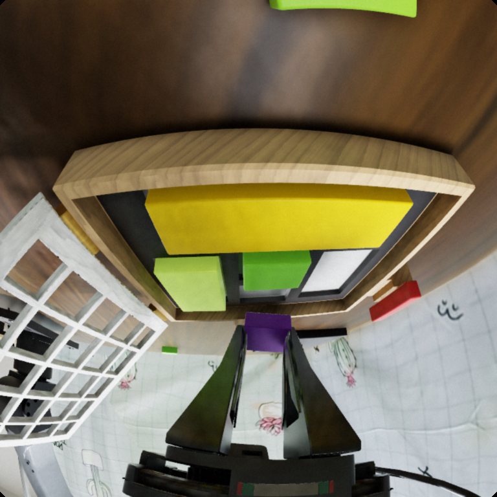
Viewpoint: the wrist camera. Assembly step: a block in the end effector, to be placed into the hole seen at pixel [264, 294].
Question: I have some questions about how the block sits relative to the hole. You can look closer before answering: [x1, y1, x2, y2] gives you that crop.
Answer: [190, 260, 300, 370]
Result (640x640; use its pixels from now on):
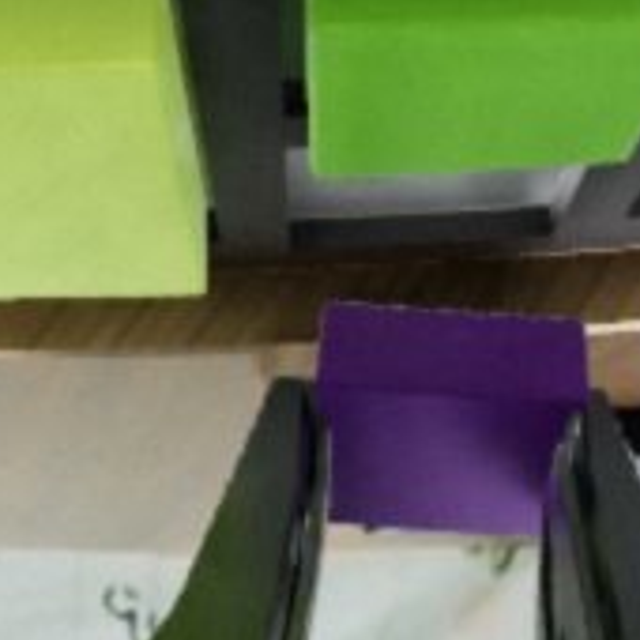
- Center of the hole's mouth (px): (433, 197)
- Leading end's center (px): (443, 385)
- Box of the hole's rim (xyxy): [283, 132, 604, 250]
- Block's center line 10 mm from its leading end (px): (440, 460)
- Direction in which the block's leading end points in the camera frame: [0.08, -0.57, 0.82]
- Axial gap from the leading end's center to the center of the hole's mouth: 15.8 mm
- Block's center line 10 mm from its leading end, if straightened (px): (450, 474)
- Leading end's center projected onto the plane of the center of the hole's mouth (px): (432, 250)
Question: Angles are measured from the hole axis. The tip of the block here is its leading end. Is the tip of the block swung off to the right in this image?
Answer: Yes.
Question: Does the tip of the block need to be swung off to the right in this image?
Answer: No.
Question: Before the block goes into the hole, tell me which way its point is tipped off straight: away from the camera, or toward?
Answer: Away
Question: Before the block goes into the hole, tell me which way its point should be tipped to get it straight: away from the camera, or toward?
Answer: Toward
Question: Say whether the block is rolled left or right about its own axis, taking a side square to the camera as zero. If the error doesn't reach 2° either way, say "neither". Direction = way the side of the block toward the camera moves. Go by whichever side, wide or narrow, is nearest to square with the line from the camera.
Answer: Right
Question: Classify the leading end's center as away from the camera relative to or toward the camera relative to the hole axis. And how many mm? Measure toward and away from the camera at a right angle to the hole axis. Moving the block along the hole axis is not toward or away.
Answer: Away, 17.7 mm
